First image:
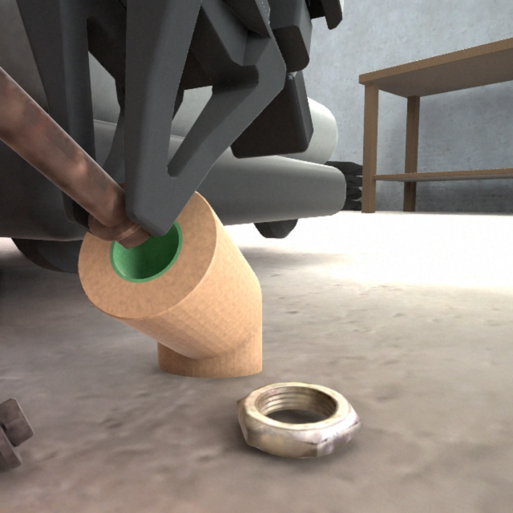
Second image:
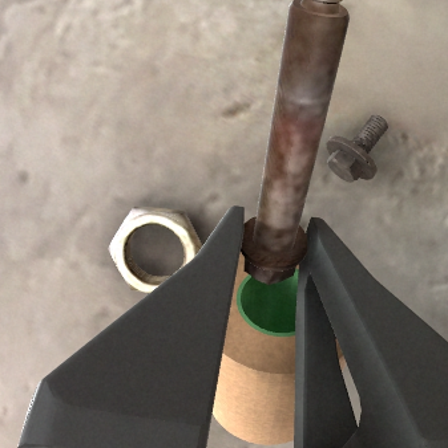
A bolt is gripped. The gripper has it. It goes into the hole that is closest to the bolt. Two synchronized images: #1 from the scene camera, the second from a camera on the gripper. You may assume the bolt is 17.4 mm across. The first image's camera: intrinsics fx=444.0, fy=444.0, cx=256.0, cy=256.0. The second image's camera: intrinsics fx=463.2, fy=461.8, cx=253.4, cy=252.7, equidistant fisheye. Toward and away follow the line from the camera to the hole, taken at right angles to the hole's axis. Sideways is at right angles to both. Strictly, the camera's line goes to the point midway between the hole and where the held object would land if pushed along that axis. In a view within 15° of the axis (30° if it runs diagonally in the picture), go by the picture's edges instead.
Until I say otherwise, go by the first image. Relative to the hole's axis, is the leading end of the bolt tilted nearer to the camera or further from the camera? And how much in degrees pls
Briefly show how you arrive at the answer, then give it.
Leading end at (135, 227)
30 mm back along its center line: (66, 164)
If it were straight, that would be at (72, 167)
The difference has a component of 6.5 px further from the camera
At about 3.04 px/mm, that's 6.5 / 3.04 = 2.1 mm
Its rear end leans asin(2.1 / 30) = 4° that way, so its leading end points nearer to the camera
=> 4 degrees nearer

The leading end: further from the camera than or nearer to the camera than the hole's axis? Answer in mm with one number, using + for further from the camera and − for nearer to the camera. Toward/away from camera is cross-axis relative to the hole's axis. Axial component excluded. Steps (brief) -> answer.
The first image: leading end at (135, 227), hole at (145, 245)
The second image: leading end at (268, 264), hole at (280, 298)
Let g be the gap along the axis, d the offset away from the first image's camera, and s the offset downward in the first image
s ≈ -1.9 mm
In the first image it looks 5.5 mm out along the axis: 0.61 g + 0.79 d + 0.01 s = 5.5
In the second image it looks 8.5 mm out along the axis: 0.59 g - 0.41 d + 0.7 s = 8.5
Solving: g = 14.0 mm, d = -3.8 mm
=> -3.8
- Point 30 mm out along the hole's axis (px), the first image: (92, 196)
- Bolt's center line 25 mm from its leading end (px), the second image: (283, 194)
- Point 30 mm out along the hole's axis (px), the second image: (290, 224)
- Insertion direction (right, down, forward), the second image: [-0.04, 0.66, 0.75]
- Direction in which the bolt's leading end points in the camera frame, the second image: [-0.10, 0.63, 0.77]
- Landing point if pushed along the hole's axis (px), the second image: (265, 295)
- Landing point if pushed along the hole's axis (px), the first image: (157, 248)

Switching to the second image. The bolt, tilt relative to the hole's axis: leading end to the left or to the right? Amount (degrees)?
4 degrees left

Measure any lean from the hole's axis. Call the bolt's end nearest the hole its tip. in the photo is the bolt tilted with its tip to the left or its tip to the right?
left
